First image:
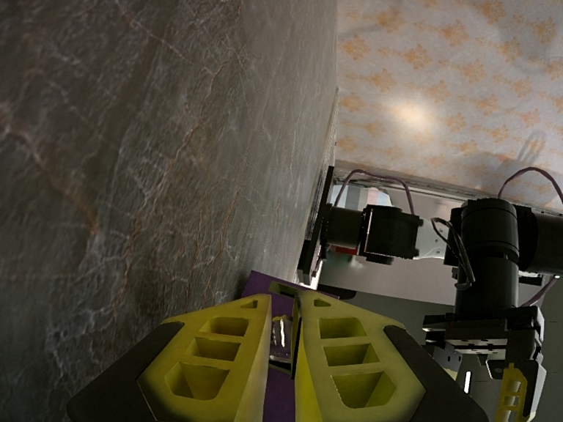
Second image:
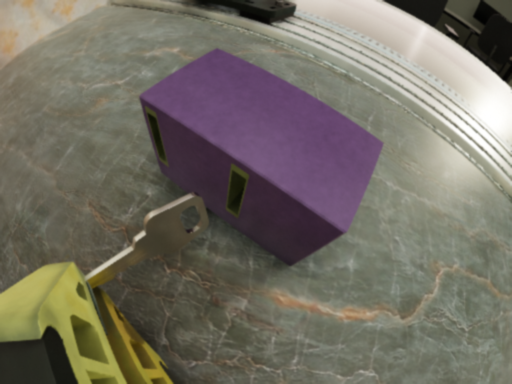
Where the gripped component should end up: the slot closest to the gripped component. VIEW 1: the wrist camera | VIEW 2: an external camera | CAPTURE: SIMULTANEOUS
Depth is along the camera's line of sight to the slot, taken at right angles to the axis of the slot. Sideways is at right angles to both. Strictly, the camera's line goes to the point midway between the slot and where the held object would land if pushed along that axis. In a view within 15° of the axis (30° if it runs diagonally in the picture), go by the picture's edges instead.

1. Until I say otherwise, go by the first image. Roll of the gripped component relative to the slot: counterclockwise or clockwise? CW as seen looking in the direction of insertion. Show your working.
Across its leading end, its midline runs from [264, 357] to [305, 363]
Matched to the slot, that would run from [266, 354] to [304, 367]
So it's rolled about 11° counterclockwise
=> Counterclockwise
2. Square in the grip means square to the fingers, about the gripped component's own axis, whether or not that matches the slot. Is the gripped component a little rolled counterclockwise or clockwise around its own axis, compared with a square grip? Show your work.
Across its leading end, its midline runs from [264, 357] to [305, 363]
Square in the fingers, that would run from [264, 360] to [306, 360]
So it's rolled about 9° clockwise
=> Clockwise
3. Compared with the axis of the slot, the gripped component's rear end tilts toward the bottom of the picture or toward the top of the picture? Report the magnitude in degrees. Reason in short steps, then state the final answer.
Leading end at [285, 360]
50 mm back along its center line: [284, 318]
If it were straight, that would be at [269, 360]
The difference has a component of 42.9 px toward the top of the picture
At about 2.97 px/mm, that's 42.9 / 2.97 = 14.4 mm
Its rear end leans asin(14.4 / 50) = 17° that way, so its leading end points toward the bottom of the picture
=> Up, 17°
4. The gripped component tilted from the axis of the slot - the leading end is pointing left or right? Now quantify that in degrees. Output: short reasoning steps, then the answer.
Leading end at [285, 360]
50 mm back along its center line: [284, 318]
If it were straight, that would be at [269, 360]
The difference has a component of 13.7 px right
At about 3.05 px/mm, that's 13.7 / 3.05 = 4.5 mm
Its rear end leans asin(4.5 / 50) = 5° that way, so its leading end points left
=> Left, 5°
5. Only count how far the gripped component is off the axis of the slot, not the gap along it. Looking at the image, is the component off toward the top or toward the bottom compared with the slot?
It's off toward the top of the image.
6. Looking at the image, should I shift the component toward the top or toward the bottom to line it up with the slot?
Shift it toward the bottom of the image.
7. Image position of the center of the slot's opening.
[275, 362]
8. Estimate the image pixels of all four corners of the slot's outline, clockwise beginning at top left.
[251, 348], [302, 366], [299, 376], [248, 357]
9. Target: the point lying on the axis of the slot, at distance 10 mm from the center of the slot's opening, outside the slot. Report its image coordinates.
[272, 362]
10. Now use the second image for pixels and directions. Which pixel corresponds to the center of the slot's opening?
[235, 195]
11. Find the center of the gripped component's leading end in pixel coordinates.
[205, 209]
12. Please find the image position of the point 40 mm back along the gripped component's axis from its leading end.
[100, 276]
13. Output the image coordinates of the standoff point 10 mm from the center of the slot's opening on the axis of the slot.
[217, 216]
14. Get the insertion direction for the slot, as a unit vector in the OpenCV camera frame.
[0.56, -0.69, 0.46]
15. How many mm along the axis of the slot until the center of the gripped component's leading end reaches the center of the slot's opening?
12.5 mm
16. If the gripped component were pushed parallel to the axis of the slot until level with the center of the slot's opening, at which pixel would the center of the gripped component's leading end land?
[229, 182]
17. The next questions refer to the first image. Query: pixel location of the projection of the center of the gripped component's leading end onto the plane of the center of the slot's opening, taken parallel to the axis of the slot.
[287, 360]
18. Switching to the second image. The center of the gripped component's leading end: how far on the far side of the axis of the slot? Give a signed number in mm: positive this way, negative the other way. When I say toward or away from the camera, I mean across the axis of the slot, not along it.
-4.9
